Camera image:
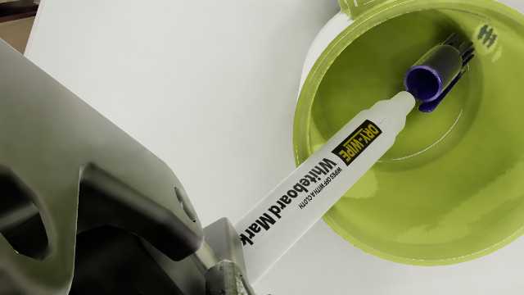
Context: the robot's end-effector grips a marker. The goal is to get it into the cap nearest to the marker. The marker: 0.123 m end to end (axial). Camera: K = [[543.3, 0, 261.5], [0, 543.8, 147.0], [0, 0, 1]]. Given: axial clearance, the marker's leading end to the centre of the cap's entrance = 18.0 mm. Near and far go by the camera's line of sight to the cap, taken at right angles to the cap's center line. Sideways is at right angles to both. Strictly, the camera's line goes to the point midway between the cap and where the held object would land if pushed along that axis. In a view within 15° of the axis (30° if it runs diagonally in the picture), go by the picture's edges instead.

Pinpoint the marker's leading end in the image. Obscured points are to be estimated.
(416, 90)
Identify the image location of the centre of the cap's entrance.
(422, 84)
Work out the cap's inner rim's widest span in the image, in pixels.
34 px
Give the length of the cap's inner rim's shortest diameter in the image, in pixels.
29 px
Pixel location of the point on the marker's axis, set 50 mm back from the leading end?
(338, 164)
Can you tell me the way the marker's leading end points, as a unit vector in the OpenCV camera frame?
[0.64, -0.51, 0.58]
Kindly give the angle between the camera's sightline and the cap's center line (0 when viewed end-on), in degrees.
33°
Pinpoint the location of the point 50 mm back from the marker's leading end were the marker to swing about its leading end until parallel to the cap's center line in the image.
(347, 160)
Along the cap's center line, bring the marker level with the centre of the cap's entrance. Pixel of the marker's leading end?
(435, 71)
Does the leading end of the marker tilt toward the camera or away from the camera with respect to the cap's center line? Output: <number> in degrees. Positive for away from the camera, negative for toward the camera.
-5
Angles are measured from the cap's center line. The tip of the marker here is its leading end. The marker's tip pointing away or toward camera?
toward
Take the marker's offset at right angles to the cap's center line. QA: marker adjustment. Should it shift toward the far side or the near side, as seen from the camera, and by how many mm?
Far side, 8.0 mm
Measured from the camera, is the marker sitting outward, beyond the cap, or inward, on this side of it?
Inward
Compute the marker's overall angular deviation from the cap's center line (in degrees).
5°
